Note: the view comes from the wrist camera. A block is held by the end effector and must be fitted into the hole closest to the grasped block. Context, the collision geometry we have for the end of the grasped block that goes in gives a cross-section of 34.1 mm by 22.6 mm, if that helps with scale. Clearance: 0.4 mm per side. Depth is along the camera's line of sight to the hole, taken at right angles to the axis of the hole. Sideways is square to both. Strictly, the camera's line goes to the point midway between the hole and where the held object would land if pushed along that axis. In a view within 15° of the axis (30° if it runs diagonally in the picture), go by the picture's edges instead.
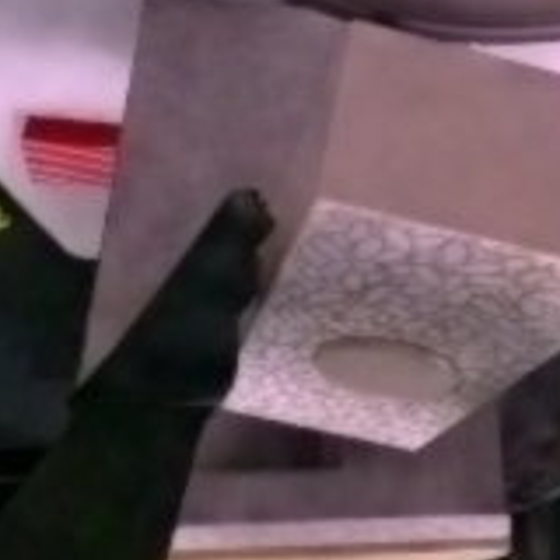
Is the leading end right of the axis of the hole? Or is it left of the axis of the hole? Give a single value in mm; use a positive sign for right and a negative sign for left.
10.1

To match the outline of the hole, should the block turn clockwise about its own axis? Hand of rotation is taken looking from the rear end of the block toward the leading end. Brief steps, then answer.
Across its leading end, its midline runs from [229, 336] to [420, 380]
Matched to the hole, that would run from [226, 357] to [420, 360]
So it's rolled about 11° clockwise
So: No

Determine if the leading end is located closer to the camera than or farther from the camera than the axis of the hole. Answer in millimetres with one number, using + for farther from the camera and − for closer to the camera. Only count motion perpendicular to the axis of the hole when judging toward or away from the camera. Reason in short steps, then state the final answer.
Leading end at [326, 358], hole at [239, 394]
Gap along the axis ≈ 7.2 mm
Pushed straight in, it lands at [318, 371]
Its miss has a component of 59.9 px farther from the camera
Scale that way ≈ 5.96 px/mm
Offset = 59.9 / 5.96 = 10.1 mm
So: 10.1

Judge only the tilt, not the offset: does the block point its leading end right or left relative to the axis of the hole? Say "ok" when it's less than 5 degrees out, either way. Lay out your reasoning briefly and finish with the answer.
Leading end at [326, 358]
50 mm back along its center line: [412, 228]
If it were straight, that would be at [411, 227]
The difference has a component of 1.5 px right
At about 8.56 px/mm, that's 1.5 / 8.56 = 0.2 mm
Its rear end leans asin(0.2 / 50) = 0° that way
So: ok

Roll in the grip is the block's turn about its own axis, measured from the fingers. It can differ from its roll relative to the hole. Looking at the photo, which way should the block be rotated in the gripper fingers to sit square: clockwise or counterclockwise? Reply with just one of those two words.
counterclockwise

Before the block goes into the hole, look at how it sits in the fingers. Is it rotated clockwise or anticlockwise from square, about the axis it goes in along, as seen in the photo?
It's rotated clockwise from square.
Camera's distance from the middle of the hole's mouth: 13.6 cm
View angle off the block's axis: 20 degrees
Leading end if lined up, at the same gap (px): [244, 381]
